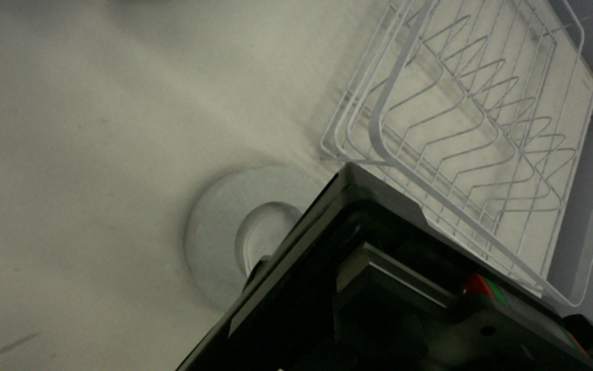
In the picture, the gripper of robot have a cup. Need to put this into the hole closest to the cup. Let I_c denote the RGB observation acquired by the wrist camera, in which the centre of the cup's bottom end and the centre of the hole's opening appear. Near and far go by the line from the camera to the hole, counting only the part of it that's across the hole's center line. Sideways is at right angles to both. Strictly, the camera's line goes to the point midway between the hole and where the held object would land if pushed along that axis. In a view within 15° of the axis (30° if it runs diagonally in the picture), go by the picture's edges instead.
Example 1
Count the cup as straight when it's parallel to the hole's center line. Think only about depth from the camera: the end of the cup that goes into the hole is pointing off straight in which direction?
Away from the camera
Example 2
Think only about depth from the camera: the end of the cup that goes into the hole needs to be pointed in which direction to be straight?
Toward the camera
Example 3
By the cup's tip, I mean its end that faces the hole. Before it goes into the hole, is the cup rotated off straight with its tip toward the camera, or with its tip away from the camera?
It's rotated with its tip away from the camera.
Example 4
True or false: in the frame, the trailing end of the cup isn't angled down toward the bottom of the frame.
False
